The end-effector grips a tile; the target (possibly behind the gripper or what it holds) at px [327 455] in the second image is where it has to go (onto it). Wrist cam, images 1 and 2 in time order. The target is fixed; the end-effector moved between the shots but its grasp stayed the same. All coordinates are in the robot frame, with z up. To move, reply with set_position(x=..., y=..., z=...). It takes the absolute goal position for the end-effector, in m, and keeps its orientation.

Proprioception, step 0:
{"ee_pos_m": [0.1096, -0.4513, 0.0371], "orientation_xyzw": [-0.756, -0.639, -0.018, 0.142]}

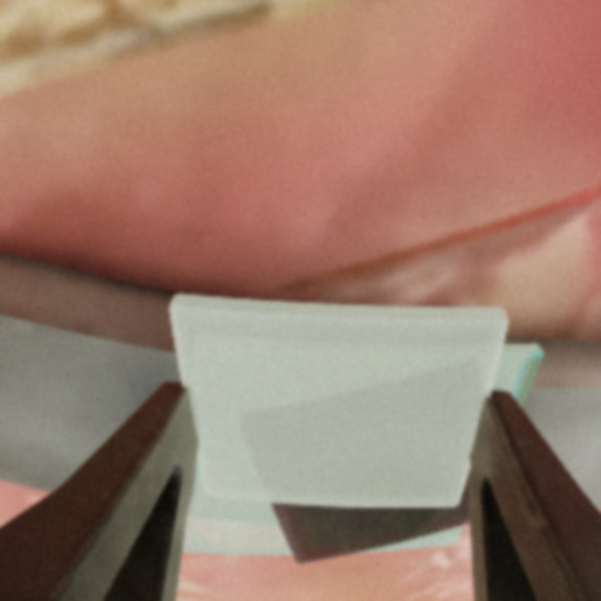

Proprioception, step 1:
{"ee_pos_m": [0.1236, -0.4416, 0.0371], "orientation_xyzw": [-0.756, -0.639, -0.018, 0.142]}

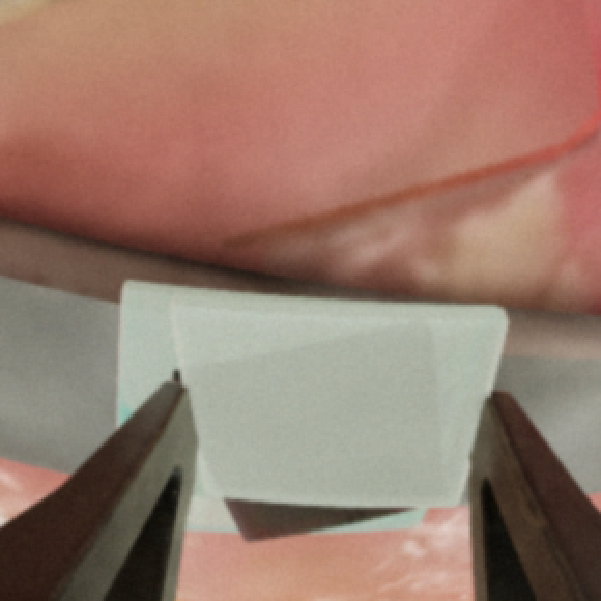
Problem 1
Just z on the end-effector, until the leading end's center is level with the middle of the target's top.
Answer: set_position(x=0.1236, y=-0.4416, z=0.0289)
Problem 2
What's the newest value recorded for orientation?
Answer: [-0.756, -0.639, -0.018, 0.142]
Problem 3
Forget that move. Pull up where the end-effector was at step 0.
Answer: [0.1096, -0.4513, 0.0371]
